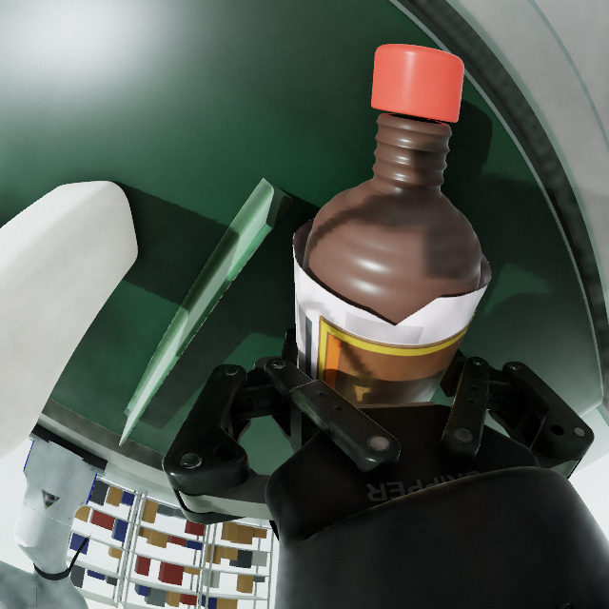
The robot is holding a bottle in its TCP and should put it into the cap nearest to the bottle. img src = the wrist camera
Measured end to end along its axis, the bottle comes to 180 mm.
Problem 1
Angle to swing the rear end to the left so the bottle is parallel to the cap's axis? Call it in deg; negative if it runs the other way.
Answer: 0

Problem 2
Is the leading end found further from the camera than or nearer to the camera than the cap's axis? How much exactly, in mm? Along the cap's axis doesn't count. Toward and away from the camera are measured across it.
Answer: Can't tell exactly from this view: probably between 14 mm nearer and 14 mm further. A closer look or another angle would help.

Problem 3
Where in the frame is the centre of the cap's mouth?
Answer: (414, 113)

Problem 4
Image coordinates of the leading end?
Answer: (415, 118)

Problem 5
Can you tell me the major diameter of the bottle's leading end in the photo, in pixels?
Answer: 75 px

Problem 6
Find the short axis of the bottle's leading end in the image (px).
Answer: 5 px

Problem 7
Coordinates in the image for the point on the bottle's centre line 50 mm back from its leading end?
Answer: (395, 252)

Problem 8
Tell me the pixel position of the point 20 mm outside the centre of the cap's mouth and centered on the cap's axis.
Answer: (407, 171)

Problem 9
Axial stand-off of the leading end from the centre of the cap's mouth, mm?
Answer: 2 mm

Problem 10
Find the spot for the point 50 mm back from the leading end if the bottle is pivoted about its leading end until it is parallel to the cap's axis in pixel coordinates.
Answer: (394, 252)

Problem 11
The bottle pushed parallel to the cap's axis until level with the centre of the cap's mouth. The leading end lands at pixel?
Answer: (415, 113)

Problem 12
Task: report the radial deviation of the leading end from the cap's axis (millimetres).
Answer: 0 mm

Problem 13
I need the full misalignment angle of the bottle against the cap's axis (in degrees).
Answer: 0°
